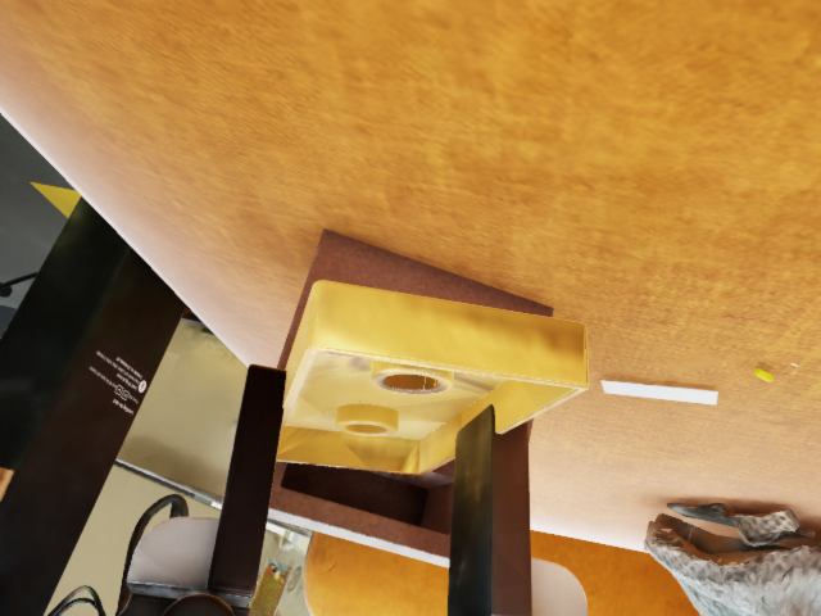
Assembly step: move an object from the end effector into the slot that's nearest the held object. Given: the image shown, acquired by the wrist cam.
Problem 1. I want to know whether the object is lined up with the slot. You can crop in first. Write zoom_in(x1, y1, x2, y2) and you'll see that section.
zoom_in(80, 226, 470, 616)
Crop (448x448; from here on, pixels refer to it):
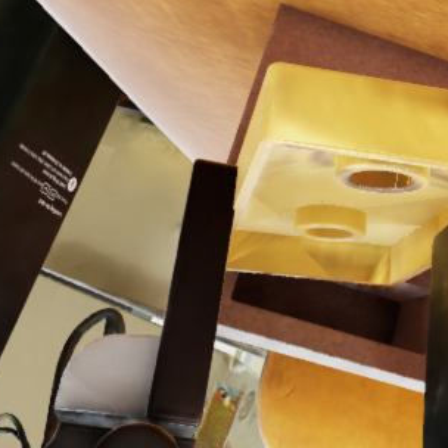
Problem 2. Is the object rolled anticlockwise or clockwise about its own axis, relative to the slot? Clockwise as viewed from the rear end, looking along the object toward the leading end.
Anticlockwise
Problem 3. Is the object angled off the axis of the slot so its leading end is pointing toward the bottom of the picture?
Yes
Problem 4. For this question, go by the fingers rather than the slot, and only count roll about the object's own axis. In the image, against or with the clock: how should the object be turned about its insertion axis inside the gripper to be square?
with the clock
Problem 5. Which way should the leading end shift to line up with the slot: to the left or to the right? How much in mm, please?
Right, 7.7 mm
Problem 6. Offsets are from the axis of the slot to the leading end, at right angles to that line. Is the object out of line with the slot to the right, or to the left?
left
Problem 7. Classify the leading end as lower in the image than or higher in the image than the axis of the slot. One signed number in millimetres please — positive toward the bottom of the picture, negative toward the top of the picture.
-8.0
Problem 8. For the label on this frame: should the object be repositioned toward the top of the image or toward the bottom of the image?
Bottom
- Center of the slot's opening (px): (338, 295)
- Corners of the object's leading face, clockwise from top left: (216, 223), (396, 243), (394, 287), (210, 268)
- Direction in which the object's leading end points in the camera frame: [-0.25, 0.36, 0.90]
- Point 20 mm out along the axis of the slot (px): (359, 287)
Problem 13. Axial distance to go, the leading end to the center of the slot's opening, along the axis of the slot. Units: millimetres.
Can't tell exactly from nearly end-on: about 0 to 14 mm. A side view would help.
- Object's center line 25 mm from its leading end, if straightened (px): (329, 238)
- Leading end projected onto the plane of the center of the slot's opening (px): (304, 257)
